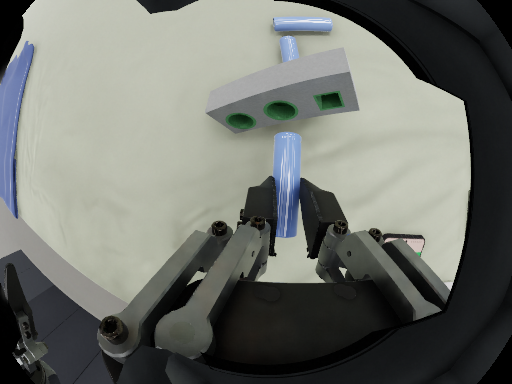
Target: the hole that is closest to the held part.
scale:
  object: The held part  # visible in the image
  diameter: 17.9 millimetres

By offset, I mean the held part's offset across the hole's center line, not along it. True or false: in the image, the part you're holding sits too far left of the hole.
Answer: False

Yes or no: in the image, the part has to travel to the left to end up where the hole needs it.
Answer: Yes

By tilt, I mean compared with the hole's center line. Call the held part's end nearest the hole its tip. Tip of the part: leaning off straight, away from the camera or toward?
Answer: Toward
